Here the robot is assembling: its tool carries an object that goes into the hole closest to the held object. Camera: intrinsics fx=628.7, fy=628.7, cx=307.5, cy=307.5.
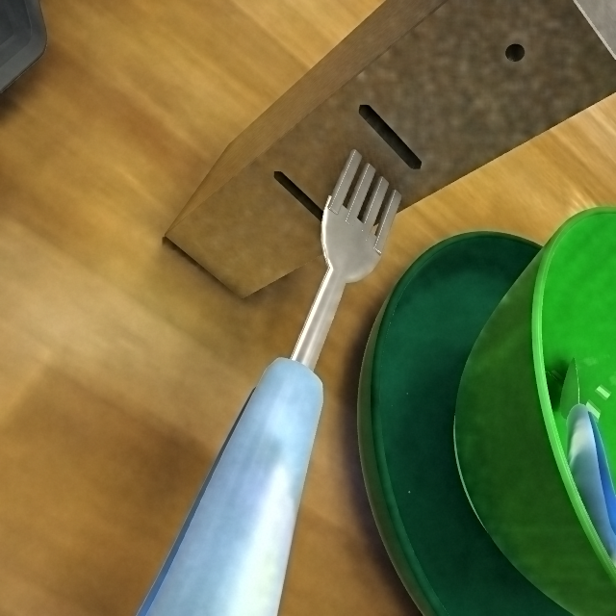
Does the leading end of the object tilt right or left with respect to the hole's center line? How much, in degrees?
Left, 2 deg
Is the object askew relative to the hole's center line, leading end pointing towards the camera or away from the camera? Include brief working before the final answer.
If it were straight, the object would be seen about 41° from end-on
It's seen about 45° from end-on
Its back end leans 45 - 41 = 4° away from the camera, so its leading end points towards the camera
=> Towards
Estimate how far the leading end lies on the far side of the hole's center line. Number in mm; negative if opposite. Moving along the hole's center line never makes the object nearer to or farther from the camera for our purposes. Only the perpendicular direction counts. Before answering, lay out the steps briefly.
Leading end at (377, 173), hole at (390, 137)
Gap along the axis ≈ 1.4 mm
Pushed straight in, it lands at (379, 169)
Its miss has a component of 33.8 px away from the camera
Scale that way ≈ 3.41 px/mm
Offset = 33.8 / 3.41 = 9.9 mm
=> 9.9
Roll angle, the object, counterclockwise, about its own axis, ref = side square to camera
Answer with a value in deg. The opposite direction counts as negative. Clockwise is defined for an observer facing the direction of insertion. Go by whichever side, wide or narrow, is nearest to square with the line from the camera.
-31
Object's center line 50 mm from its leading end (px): (309, 343)
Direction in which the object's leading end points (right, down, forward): [0.32, -0.79, 0.52]
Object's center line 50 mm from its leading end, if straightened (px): (304, 331)
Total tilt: 5 deg
